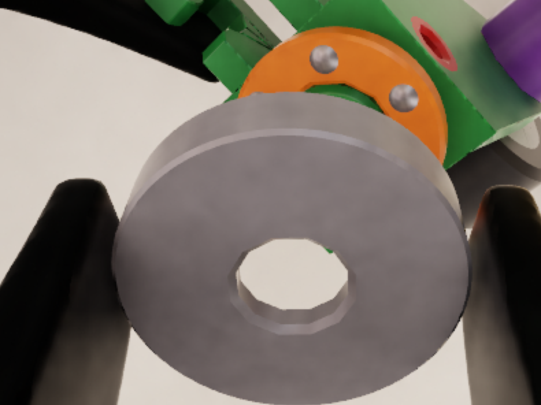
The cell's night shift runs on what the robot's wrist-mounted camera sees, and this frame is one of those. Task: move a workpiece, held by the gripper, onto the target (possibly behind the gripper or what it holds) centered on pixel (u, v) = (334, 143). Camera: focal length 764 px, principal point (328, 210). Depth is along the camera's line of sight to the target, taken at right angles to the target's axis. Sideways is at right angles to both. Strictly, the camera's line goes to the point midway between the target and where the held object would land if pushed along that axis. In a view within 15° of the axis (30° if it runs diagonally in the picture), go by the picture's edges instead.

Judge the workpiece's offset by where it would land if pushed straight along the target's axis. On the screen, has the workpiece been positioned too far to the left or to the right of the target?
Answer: It has been positioned too far to the right.
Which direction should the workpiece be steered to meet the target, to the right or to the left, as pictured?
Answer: It should be steered to the left.
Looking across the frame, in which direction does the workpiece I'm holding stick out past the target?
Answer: To the right.
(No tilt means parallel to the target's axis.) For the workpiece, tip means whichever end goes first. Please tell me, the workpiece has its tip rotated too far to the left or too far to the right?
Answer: Too far to the left.
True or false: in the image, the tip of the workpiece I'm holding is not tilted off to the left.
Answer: False
